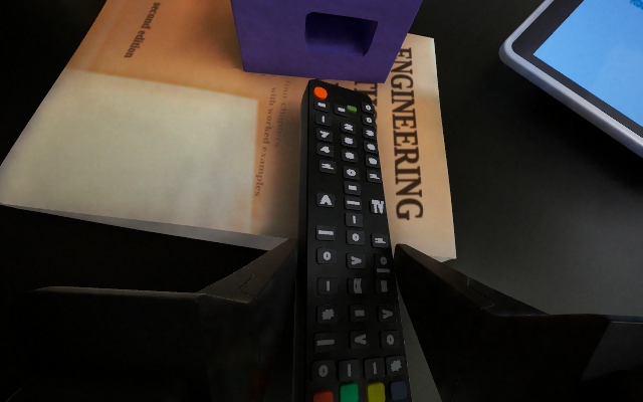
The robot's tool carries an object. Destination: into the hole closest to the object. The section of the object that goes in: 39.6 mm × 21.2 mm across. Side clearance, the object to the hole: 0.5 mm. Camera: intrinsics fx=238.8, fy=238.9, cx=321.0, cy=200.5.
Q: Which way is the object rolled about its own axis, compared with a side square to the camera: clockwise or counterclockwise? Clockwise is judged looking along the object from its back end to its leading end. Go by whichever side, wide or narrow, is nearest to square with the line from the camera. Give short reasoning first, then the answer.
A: Across its leading end, its midline runs from (305, 89) to (362, 105)
Square to the camera, that would run from (304, 100) to (366, 95)
So it's rolled about 26° clockwise
=> Clockwise
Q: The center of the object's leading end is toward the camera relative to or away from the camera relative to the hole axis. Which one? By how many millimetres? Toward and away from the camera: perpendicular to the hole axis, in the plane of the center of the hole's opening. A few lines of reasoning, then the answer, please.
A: Leading end at (335, 97), hole at (339, 36)
Gap along the axis ≈ 33.6 mm
Pushed straight in, it lands at (332, 57)
Its miss has a component of 19.7 px away from the camera
Scale that way ≈ 1.56 px/mm
Offset = 19.7 / 1.56 = 12.6 mm
=> 12.6 mm away
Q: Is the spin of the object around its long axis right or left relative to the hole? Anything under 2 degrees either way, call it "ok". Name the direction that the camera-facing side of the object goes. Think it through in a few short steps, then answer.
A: Across its leading end, its midline runs from (305, 89) to (362, 105)
Matched to the hole, that would run from (304, 94) to (365, 100)
So it's rolled about 13° right
=> Right
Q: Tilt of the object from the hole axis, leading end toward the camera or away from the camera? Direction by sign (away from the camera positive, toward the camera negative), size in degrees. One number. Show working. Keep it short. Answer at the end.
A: Leading end at (335, 97)
50 mm back along its center line: (338, 174)
If it were straight, that would be at (339, 173)
The difference has a component of 0.7 px away from the camera
At about 0.92 px/mm, that's 0.7 / 0.92 = 0.8 mm
Its back end leans asin(0.8 / 50) = 1° that way, so its leading end points toward the camera
=> -1
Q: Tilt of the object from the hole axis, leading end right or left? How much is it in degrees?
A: 1 degree right
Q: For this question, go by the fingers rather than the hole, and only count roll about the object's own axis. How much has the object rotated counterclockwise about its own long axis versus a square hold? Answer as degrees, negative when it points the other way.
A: -20
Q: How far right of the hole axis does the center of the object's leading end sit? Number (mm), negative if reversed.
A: -4.8
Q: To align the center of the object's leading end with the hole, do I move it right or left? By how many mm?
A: 4.8 mm right
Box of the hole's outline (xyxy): [304, 12, 377, 56]
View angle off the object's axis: 46 degrees
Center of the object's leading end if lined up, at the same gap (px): (342, 78)
